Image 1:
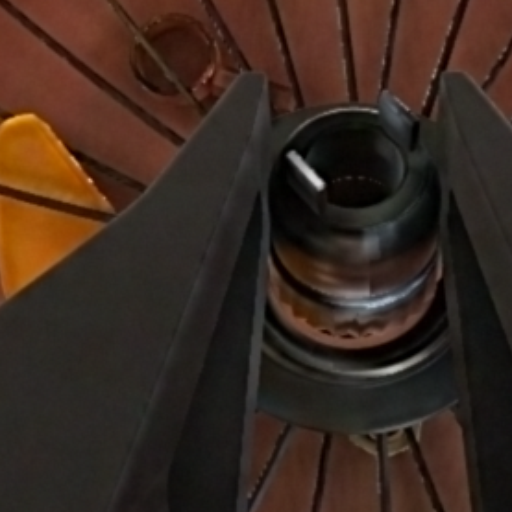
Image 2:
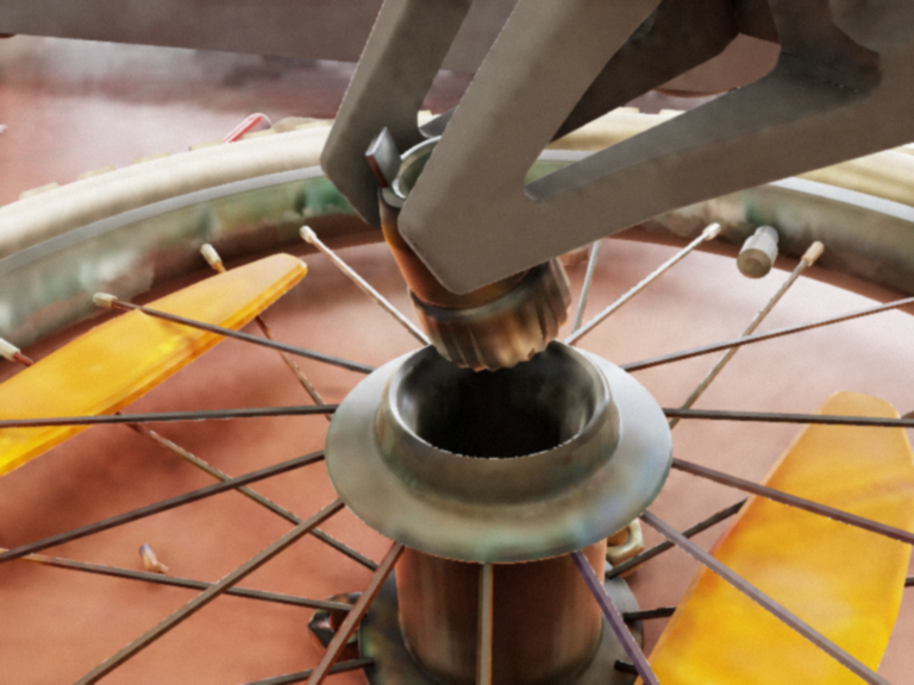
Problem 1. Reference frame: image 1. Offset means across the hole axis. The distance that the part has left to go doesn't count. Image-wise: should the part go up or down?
Up
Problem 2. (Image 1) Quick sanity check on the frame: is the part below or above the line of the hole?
Below
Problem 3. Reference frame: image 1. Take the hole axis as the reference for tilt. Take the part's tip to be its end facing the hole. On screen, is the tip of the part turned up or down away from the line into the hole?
down
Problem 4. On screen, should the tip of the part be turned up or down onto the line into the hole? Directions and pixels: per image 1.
up
